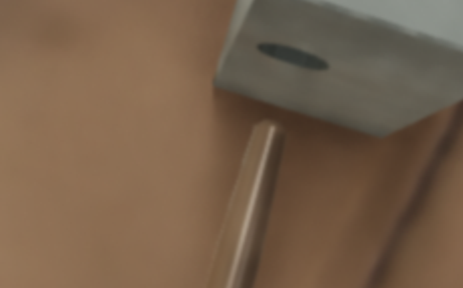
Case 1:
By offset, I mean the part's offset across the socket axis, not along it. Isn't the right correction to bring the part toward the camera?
No
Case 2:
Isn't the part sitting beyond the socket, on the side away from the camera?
No
